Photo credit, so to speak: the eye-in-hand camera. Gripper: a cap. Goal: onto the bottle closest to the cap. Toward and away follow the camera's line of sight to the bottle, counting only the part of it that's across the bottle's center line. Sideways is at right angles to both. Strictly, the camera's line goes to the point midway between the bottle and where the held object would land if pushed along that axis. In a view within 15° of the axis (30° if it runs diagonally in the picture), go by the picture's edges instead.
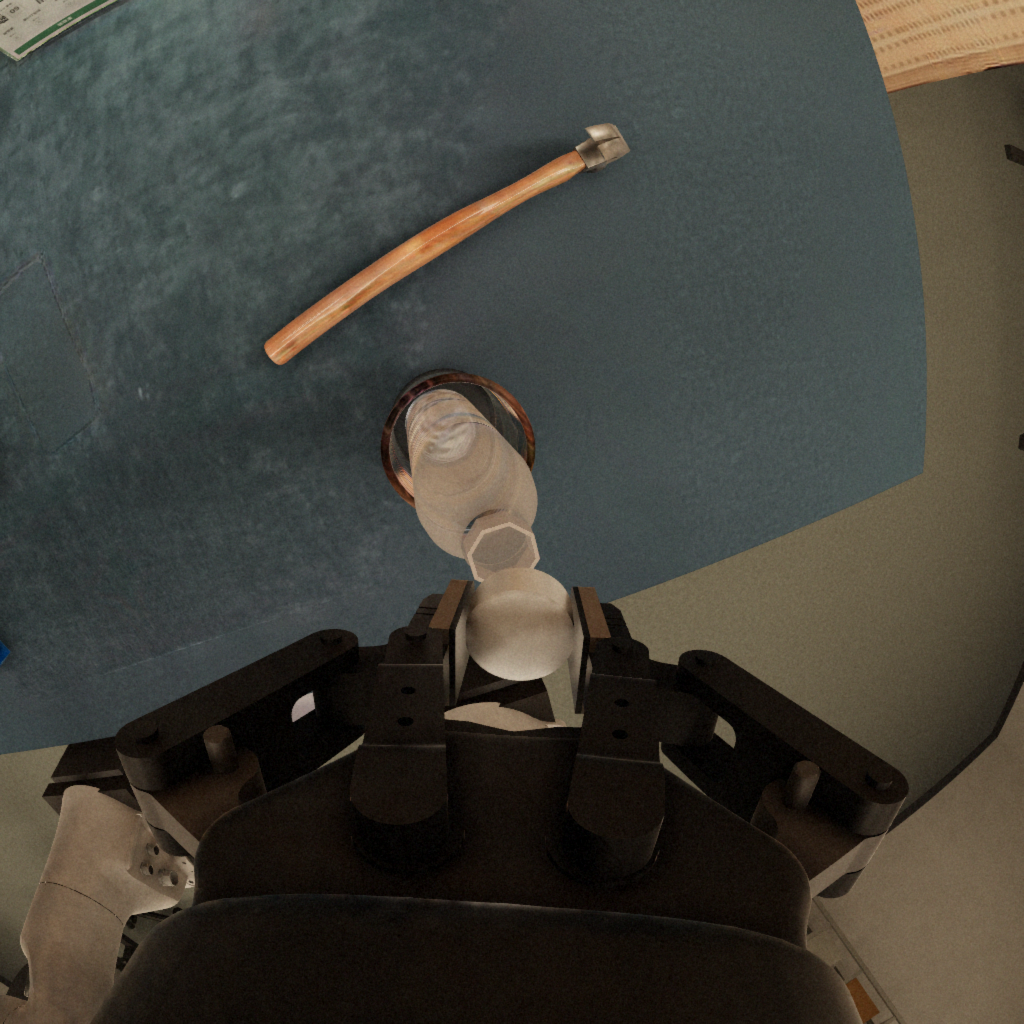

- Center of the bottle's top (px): [504, 557]
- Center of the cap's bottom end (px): [521, 613]
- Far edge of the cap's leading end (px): [538, 652]
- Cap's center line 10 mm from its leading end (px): [519, 631]
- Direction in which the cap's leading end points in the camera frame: [0.05, -0.35, 0.93]
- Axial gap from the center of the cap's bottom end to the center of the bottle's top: 26.4 mm
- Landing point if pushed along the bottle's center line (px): [503, 573]

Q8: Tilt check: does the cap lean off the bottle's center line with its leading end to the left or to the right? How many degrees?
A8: Right, 14°

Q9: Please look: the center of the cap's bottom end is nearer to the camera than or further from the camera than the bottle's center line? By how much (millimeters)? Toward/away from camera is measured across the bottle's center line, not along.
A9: Further, 5.5 mm

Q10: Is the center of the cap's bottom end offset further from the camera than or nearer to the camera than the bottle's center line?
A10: Further

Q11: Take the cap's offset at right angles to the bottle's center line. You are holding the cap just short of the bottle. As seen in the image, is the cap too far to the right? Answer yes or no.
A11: No
